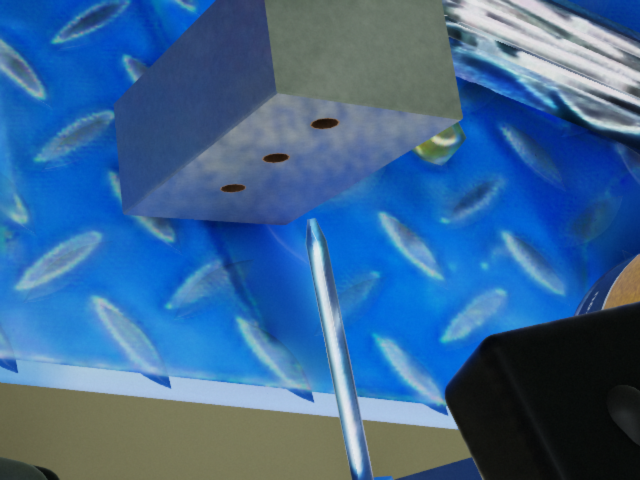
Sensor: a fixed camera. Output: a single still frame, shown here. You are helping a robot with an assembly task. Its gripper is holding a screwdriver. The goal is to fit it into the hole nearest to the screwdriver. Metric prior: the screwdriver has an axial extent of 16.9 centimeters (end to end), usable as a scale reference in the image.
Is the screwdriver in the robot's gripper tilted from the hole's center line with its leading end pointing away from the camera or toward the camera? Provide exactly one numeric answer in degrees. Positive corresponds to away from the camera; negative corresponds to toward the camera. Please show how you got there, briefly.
If it were straight, the screwdriver would be seen about 73° from end-on
It's seen about 84° from end-on
Its tail end leans 84 - 73 = 11° away from the camera, so its leading end points toward the camera
So: -11
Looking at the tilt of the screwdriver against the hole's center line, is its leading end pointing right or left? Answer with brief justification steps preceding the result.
Leading end at (311, 218)
50 mm back along its center line: (348, 402)
If it were straight, that would be at (336, 403)
The difference has a component of 12.7 px right
At about 3.82 px/mm, that's 12.7 / 3.82 = 3.3 mm
Its tail end leans asin(3.3 / 50) = 4° that way, so its leading end points left
So: left
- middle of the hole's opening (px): (276, 158)
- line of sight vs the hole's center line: 69°
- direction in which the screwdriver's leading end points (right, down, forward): [-0.20, -0.98, 0.08]
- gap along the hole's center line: 18.2 mm
